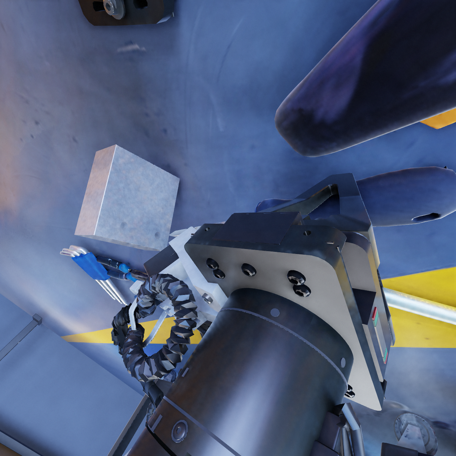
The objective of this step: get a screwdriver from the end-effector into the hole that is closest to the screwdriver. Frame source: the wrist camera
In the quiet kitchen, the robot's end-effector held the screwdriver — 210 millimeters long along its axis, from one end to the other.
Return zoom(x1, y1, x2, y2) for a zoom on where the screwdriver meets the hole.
zoom(110, 180, 210, 280)
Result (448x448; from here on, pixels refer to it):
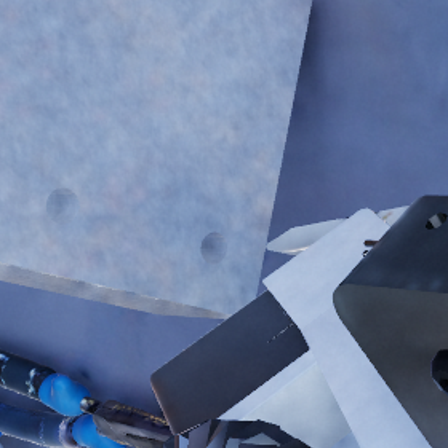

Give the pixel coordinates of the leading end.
[268, 246]

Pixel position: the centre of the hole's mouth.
[213, 248]

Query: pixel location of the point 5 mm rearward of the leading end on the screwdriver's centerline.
[285, 244]

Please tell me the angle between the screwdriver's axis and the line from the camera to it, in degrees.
44

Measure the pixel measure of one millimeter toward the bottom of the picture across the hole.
4.8

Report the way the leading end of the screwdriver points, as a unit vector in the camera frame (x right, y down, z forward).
[-0.83, 0.12, 0.55]

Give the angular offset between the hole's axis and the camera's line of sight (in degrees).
38

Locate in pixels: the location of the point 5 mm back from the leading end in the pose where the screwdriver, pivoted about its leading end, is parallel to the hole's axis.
[284, 246]

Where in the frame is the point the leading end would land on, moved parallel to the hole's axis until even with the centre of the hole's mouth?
[244, 246]

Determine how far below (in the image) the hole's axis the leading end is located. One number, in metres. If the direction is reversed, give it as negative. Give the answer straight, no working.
-0.0005

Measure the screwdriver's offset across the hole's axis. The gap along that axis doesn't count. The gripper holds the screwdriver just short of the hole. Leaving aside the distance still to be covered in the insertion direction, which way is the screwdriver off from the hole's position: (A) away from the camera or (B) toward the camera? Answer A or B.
A

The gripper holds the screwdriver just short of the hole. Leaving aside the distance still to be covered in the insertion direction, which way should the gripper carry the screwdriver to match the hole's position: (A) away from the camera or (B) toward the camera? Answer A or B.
B

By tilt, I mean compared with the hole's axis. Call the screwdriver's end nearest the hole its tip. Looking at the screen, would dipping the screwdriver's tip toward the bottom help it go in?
No

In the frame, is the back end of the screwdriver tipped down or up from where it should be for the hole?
up
